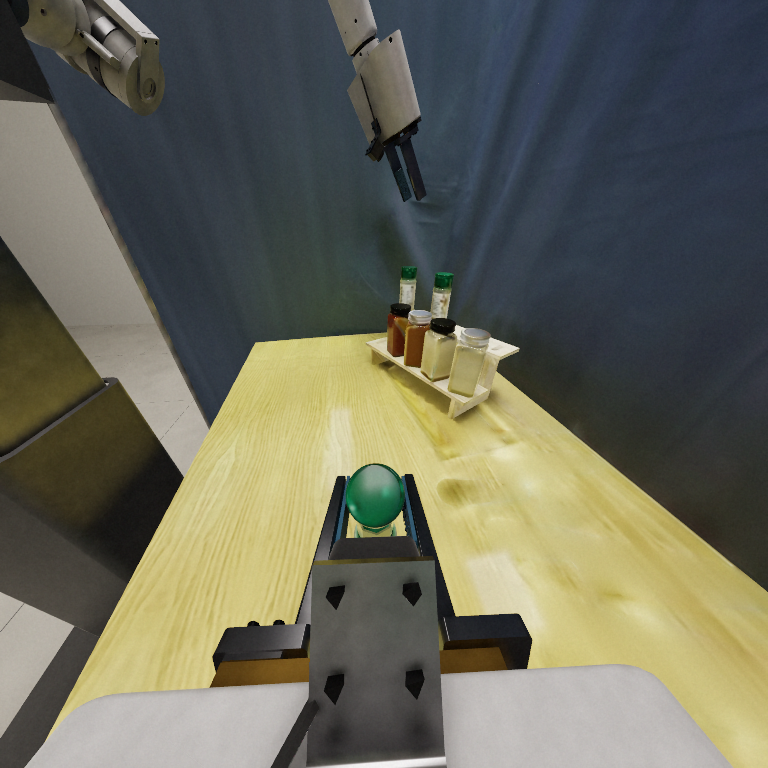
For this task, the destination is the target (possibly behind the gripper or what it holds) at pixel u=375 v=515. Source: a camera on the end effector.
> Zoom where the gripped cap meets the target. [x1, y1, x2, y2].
[330, 450, 480, 600]
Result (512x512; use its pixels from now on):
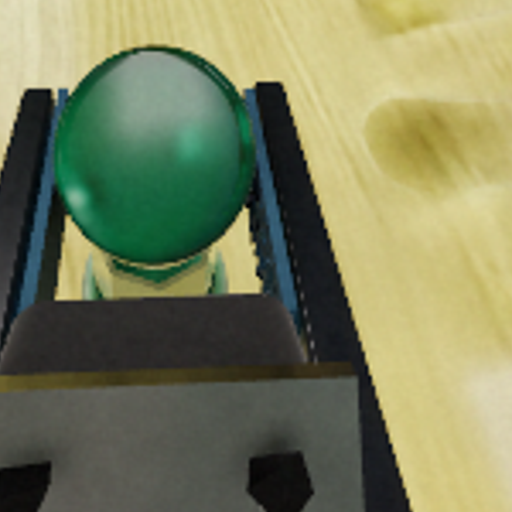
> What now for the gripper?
Tilt the gripped cap's tail end 25 degrees farther from the camera, pivoting on its leading end. Shift the gripped cap 8.4 mm farther from the camera. Then push it straight on.
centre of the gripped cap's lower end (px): (154, 165)
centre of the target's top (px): (155, 222)
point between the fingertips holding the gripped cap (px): (154, 128)
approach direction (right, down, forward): [-0.02, 0.84, 0.54]
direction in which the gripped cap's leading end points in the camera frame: [-0.03, 0.54, 0.84]
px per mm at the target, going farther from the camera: 4.4
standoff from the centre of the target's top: 34.9 mm
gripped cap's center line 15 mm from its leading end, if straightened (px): (154, 118)
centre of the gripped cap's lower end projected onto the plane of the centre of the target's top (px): (155, 260)
